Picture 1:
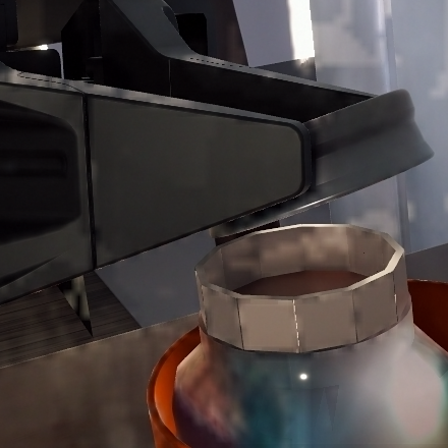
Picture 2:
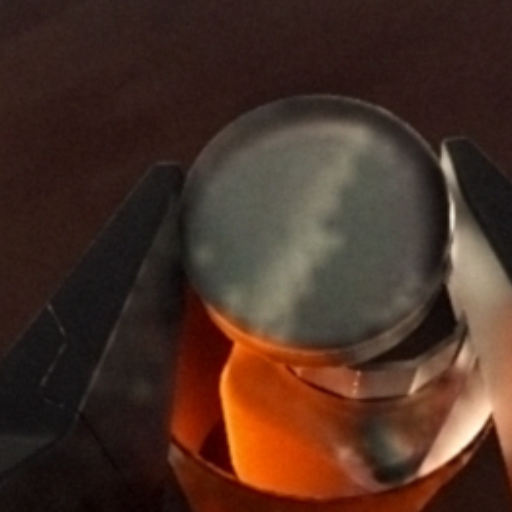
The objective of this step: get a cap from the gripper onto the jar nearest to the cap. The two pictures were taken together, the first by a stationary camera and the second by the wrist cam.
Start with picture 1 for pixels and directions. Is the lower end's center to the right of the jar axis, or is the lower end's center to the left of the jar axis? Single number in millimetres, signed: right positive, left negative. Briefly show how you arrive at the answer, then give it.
Lower end at [322, 196], jar at [297, 258]
Gap along the axis ≈ 8.1 mm
Pushed straight on, it lands at [326, 239]
Its miss has a component of 31.0 px right
Scale that way ≈ 5.71 px/mm
Offset = 31.0 / 5.71 = 5.4 mm
So: 5.4
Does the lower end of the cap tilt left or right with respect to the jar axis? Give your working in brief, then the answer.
Lower end at [322, 196]
10 mm back along its center line: [302, 144]
If it were straight, that would be at [316, 142]
The difference has a component of 14.1 px left
At about 5.67 px/mm, that's 14.1 / 5.67 = 2.5 mm
Its upper end leans asin(2.5 / 10) = 14° that way, so its lower end points right
So: right
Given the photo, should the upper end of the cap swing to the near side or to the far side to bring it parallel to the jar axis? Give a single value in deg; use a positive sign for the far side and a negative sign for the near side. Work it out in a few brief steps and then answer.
If it were straight, the cap would be seen about 73° from end-on
It's seen about 87° from end-on
Its upper end leans 87 - 73 = 14° to the far side, so its lower end points to the near side
So: -14
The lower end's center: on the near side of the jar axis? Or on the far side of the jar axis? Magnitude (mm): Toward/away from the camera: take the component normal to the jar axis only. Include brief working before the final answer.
Picture 1: lower end at [322, 196], jar at [297, 258]
Picture 2: lower end at [318, 242], jar at [371, 282]
Let g be the gap along the axis, d the offset away from picture 1's camera, and s the offset to the right in picture 1
s ≈ 5.4 mm
In picture 1 it looks 10.3 mm out along the axis: 0.94 g + 0.35 d - 0.01 s = 10.3
In picture 2 it looks -9.6 mm across the axis (right is positive): -0.8 d - 0.59 s = -9.6
Solving: g = 8.0 mm, d = 8.0 mm
So: far side, 8.0 mm
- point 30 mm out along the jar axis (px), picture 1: [277, 87]
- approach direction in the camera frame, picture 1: [0.13, 0.97, 0.21]
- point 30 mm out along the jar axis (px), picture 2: [395, 154]
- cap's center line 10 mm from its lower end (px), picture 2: [315, 219]
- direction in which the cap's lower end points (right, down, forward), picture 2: [0.08, 0.57, 0.82]
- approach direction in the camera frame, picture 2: [-0.04, 0.80, 0.59]
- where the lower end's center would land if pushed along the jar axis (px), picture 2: [315, 273]
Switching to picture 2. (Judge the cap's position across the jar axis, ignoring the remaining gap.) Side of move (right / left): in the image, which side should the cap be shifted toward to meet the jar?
Right
